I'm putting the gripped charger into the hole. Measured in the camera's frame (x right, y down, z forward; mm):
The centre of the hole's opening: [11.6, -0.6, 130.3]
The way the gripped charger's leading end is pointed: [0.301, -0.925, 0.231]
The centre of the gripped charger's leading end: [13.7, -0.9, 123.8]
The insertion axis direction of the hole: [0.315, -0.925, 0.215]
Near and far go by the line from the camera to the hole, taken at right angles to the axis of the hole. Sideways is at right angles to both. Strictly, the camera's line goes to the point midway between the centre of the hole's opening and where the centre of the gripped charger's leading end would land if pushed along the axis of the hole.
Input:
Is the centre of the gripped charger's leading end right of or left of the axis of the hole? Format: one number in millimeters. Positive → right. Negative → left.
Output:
2.5
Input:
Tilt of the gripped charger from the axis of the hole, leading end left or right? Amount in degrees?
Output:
1° left
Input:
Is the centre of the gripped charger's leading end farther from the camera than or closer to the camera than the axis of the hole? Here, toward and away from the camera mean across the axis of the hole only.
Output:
Closer
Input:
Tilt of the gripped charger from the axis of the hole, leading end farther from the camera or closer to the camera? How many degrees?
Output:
1° farther
